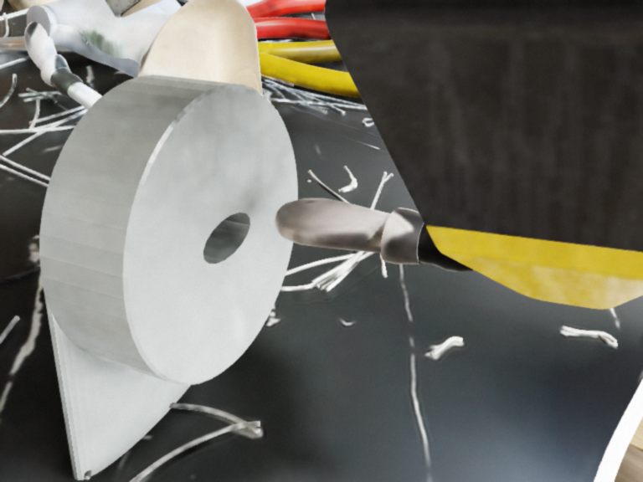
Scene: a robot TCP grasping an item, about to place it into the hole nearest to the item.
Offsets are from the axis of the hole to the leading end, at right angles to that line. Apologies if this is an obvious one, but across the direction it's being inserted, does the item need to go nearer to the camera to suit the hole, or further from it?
nearer
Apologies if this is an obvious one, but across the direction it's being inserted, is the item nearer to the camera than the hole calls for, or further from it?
further
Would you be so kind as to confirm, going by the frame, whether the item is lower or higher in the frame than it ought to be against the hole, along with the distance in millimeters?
Higher, 7.3 mm
